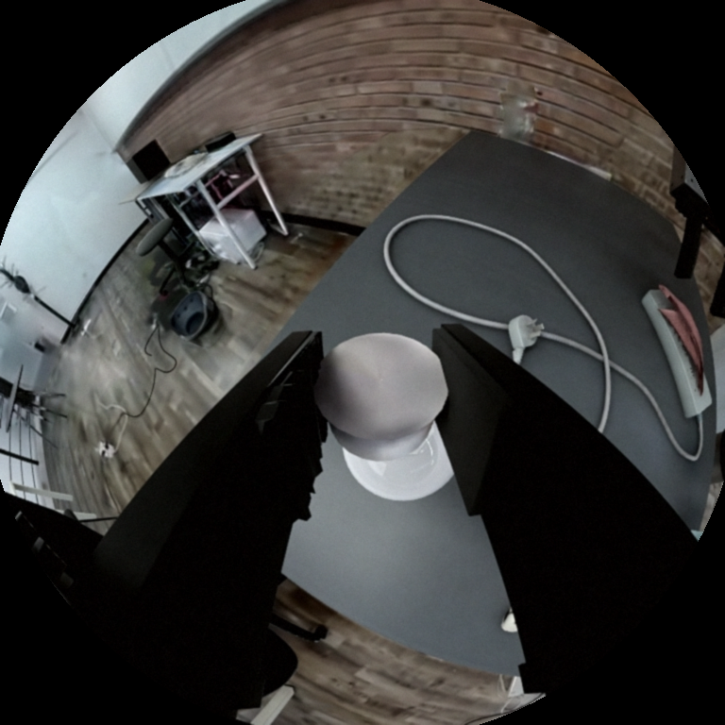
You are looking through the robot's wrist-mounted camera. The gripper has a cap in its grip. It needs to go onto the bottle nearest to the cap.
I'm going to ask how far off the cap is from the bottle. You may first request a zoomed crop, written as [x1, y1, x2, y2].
[280, 300, 470, 490]
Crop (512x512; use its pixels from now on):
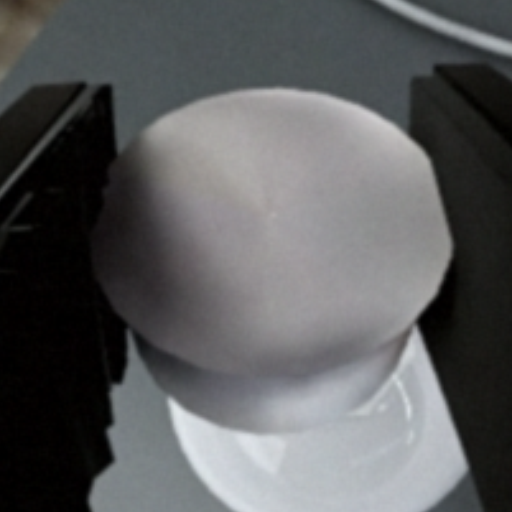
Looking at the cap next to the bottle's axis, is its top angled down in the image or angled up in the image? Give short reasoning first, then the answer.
Leading end at (271, 303)
10 mm back along its center line: (270, 251)
If it were straight, that would be at (260, 281)
The difference has a component of 31.6 px up in the image
At about 9.65 px/mm, that's 31.6 / 9.65 = 3.3 mm
Its top leans asin(3.3 / 10) = 19° that way, so its leading end points down in the image
Final answer: Up
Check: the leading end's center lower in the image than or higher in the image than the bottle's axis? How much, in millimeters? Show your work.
Leading end at (271, 303), bottle at (323, 330)
Gap along the axis ≈ 21.2 mm
Pushed straight on, it lands at (287, 336)
Its miss has a component of 4.3 px down in the image
Scale that way ≈ 6.97 px/mm
Offset = 4.3 / 6.97 = 0.6 mm
Final answer: Lower, 0.6 mm
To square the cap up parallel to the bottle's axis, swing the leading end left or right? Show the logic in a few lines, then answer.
Leading end at (271, 303)
10 mm back along its center line: (270, 251)
If it were straight, that would be at (260, 281)
The difference has a component of 10.0 px right
At about 10.01 px/mm, that's 10.0 / 10.01 = 1.0 mm
Its top leans asin(1.0 / 10) = 6° that way, so its leading end points left
Final answer: Right
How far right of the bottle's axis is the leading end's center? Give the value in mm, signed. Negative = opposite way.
-5.1
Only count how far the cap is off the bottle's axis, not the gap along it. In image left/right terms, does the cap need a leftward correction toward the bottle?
No
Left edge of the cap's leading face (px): (132, 301)
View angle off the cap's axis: 32°
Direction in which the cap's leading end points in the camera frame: [0.06, 0.68, 0.73]
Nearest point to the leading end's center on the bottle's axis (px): (317, 296)
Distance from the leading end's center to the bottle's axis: 5.2 mm
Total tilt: 20°
